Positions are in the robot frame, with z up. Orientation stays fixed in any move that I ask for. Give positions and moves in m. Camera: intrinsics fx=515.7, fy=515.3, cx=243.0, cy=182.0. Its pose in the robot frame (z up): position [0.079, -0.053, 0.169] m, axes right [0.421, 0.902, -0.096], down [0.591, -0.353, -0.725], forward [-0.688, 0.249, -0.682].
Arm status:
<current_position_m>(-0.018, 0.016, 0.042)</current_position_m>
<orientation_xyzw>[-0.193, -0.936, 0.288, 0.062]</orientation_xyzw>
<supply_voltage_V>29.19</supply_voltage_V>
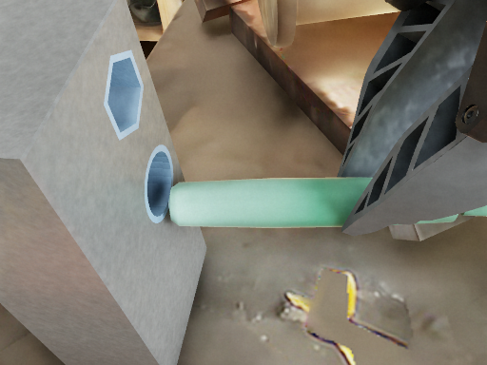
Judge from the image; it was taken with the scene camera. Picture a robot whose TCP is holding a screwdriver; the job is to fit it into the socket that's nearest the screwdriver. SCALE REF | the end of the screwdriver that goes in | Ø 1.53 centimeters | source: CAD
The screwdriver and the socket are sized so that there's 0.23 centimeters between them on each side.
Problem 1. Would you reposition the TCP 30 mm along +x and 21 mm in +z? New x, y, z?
(0.012, 0.016, 0.063)
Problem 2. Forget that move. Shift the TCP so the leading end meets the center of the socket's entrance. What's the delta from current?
(-0.001, -0.001, 0.009)
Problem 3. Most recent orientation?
[-0.193, -0.936, 0.288, 0.062]
